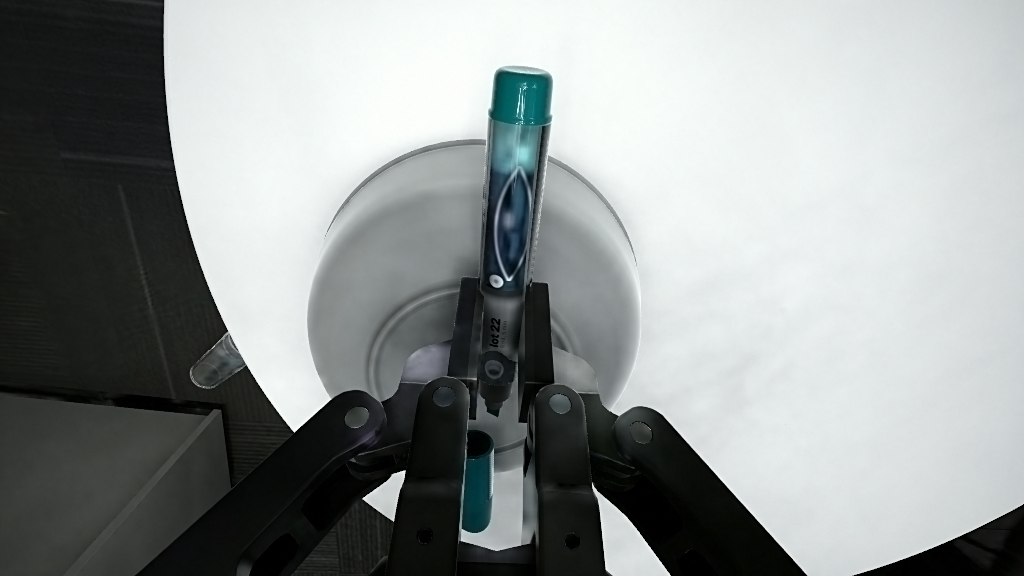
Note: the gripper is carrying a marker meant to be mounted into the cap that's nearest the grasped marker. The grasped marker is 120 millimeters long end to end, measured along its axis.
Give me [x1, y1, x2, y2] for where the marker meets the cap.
[410, 350, 570, 510]
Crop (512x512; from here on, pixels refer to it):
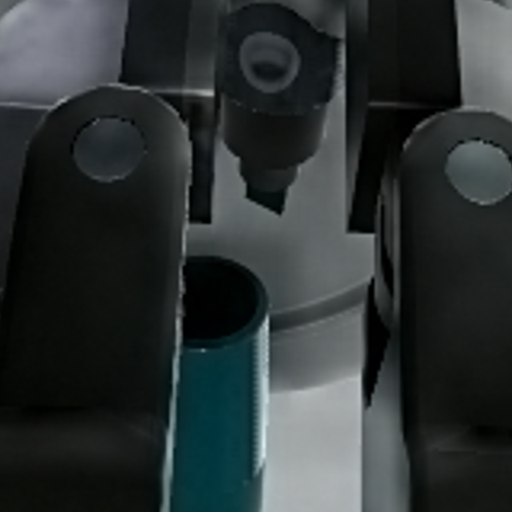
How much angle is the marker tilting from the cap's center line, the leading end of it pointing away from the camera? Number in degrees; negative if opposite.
12
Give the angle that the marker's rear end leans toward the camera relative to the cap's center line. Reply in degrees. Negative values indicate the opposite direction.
12
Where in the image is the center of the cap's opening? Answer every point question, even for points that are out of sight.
(203, 299)
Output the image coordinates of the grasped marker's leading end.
(272, 202)
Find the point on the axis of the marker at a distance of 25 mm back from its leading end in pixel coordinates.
(286, 55)
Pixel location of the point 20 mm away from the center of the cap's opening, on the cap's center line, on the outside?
(212, 168)
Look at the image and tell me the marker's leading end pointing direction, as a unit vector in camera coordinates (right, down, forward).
[-0.08, 0.81, 0.57]
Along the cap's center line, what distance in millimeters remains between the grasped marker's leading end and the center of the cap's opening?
15.7 mm
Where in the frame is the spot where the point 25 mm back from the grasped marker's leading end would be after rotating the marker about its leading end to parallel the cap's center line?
(287, 24)
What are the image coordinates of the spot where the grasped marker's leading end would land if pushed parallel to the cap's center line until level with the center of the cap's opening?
(263, 304)
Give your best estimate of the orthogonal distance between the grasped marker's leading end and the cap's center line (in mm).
7.5 mm
